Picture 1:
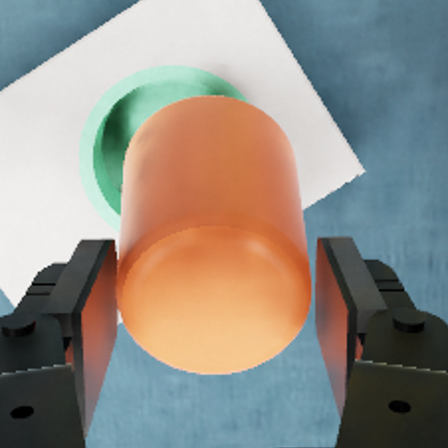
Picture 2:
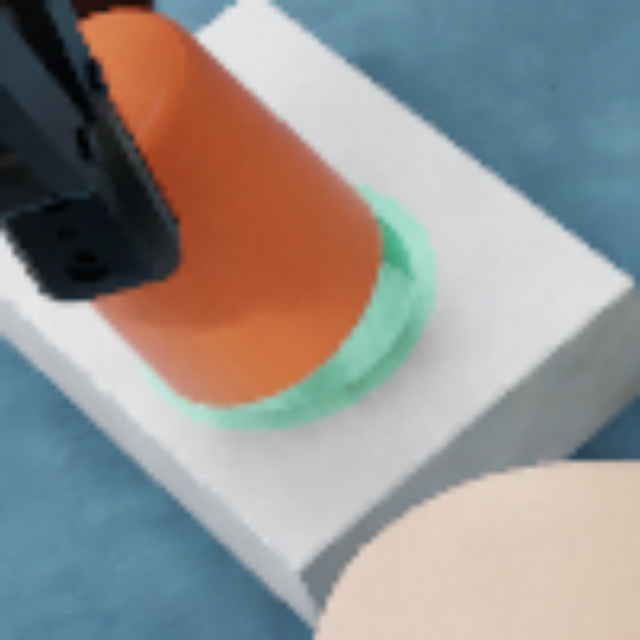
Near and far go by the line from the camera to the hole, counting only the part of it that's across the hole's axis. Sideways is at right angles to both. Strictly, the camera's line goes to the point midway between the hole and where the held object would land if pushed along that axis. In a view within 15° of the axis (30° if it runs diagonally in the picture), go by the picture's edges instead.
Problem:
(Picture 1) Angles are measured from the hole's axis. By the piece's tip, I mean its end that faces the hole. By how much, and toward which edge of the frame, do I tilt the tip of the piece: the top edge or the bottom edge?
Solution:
15° toward the bottom edge
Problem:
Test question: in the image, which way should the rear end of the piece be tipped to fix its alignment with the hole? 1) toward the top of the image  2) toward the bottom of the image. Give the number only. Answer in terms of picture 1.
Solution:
1
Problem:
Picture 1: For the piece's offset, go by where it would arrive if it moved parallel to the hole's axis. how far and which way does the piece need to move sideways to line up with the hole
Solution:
10.7 mm left
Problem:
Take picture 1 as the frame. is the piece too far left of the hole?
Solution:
no
